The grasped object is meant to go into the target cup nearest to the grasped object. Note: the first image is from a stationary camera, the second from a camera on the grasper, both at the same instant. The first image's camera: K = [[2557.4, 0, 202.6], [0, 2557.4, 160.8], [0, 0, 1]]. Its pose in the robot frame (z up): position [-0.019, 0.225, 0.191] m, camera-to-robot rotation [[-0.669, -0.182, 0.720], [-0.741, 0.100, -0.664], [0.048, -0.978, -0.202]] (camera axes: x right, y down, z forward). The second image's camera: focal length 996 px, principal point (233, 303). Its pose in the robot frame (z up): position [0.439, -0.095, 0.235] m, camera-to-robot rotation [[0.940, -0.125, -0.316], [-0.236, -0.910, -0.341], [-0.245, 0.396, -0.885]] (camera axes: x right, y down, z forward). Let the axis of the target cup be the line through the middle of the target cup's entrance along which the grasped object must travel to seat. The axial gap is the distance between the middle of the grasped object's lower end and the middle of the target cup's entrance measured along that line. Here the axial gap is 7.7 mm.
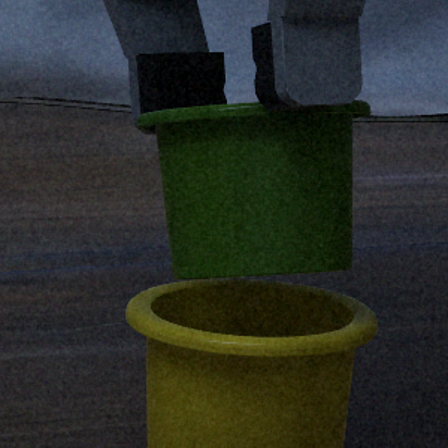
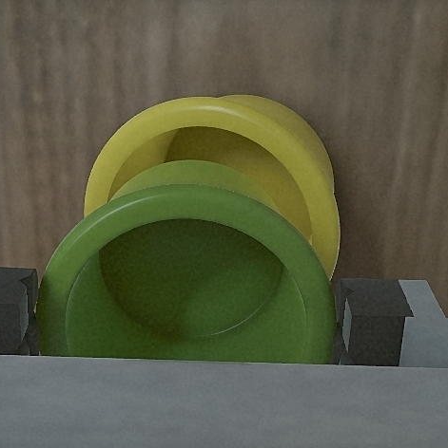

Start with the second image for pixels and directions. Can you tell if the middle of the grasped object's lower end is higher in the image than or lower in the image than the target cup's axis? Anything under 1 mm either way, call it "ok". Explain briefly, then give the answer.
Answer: Leading end at (192, 252), target cup at (205, 232)
Gap along the axis ≈ 7.7 mm
Pushed straight in, it lands at (202, 239)
Its miss has a component of 7.9 px down in the image
Scale that way ≈ 4.51 px/mm
Offset = 7.9 / 4.51 = 1.8 mm
So: lower

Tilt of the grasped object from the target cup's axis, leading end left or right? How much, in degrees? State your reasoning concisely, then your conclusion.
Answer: Leading end at (192, 252)
30 mm back along its center line: (187, 317)
If it were straight, that would be at (143, 312)
The difference has a component of 41.8 px right
At about 5.49 px/mm, that's 41.8 / 5.49 = 7.6 mm
Its back end leans asin(7.6 / 30) = 15° that way, so its leading end points left
So: left, 15 degrees
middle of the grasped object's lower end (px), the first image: (262, 274)
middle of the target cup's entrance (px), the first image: (252, 308)
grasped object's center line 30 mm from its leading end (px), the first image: (254, 137)
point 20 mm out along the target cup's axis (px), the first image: (257, 219)
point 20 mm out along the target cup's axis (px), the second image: (177, 267)
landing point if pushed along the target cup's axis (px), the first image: (261, 308)

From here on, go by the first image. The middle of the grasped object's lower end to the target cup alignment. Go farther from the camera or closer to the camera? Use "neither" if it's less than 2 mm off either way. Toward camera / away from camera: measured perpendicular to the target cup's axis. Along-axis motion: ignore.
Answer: neither

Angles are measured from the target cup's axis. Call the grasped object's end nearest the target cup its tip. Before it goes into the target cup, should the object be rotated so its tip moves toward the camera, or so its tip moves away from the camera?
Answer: It should be rotated so its tip moves away from the camera.

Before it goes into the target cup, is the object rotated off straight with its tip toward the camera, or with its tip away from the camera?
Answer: It's rotated with its tip toward the camera.
